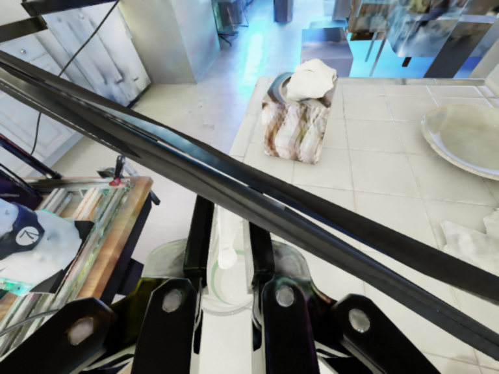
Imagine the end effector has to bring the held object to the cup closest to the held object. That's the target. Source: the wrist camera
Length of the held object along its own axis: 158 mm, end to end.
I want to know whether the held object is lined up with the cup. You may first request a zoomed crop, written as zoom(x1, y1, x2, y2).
zoom(120, 160, 320, 360)
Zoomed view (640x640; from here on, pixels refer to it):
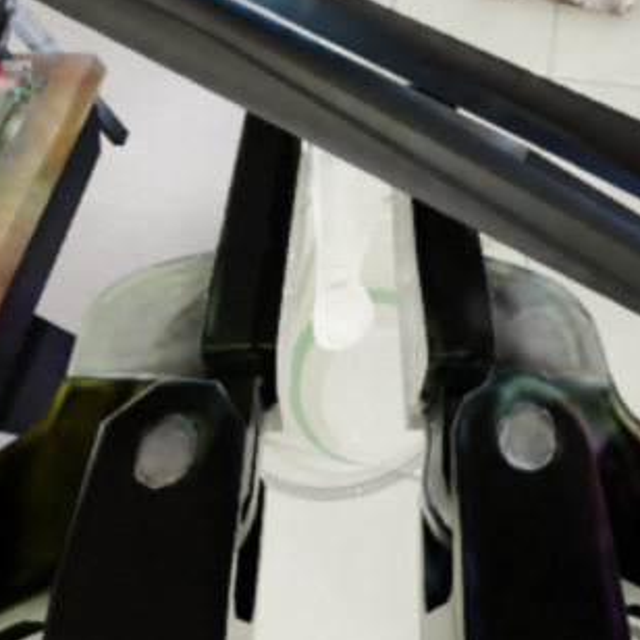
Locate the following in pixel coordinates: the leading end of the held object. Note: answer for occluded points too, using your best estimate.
(331, 348)
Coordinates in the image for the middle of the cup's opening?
(337, 322)
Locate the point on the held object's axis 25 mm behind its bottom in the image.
(333, 328)
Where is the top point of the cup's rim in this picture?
(346, 195)
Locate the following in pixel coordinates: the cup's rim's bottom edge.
(325, 489)
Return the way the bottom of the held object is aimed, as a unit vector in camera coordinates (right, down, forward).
[-0.13, 0.56, 0.82]
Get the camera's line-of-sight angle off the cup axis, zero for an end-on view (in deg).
20
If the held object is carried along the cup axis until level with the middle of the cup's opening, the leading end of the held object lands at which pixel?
(331, 348)
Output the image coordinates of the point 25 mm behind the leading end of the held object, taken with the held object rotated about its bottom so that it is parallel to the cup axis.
(314, 325)
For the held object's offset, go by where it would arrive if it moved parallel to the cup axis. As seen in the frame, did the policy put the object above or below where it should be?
Below
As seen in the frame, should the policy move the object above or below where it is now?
Above
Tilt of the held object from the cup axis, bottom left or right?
left
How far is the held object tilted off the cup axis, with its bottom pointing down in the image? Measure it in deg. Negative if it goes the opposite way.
-2
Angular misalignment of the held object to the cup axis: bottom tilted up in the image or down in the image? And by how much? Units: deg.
2° up
